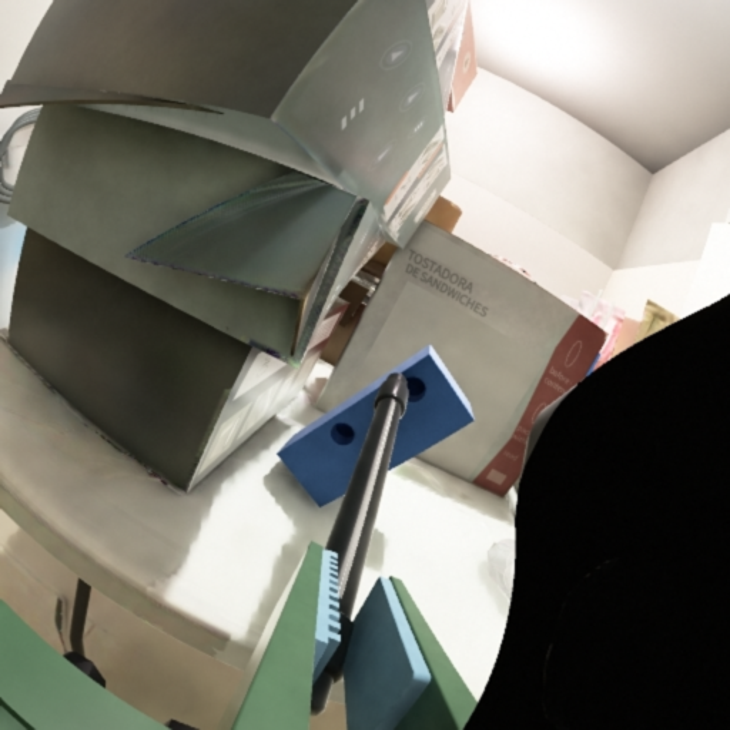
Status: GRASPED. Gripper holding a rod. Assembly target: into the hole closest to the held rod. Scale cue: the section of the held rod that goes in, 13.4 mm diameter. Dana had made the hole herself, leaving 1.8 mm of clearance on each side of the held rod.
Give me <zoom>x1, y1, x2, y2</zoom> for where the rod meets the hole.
<zoom>330, 320, 480, 470</zoom>
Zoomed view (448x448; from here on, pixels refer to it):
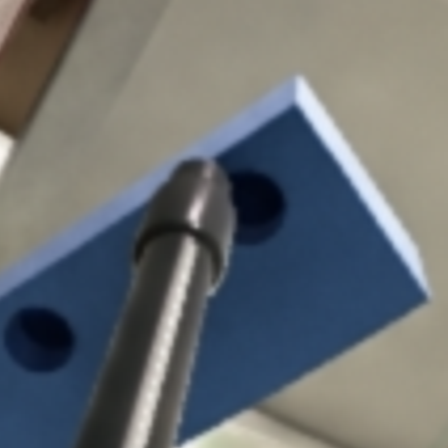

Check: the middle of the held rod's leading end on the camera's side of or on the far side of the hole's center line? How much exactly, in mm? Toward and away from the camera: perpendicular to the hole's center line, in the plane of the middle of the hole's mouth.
camera's side, 2.7 mm

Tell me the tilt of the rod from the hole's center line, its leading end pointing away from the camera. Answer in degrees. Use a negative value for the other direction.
-7

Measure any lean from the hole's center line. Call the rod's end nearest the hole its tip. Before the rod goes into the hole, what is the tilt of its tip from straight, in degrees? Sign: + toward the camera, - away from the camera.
+7°
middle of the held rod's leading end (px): (199, 184)
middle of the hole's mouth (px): (247, 208)
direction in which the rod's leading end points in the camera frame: [0.18, -0.34, 0.92]
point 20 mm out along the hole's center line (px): (241, 236)

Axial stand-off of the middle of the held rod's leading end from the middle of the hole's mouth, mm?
Can't tell exactly at this size: roughly 0 to 21 mm. A closer look would settle it.
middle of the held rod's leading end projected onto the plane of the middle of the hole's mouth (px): (200, 182)
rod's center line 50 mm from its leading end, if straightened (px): (171, 258)
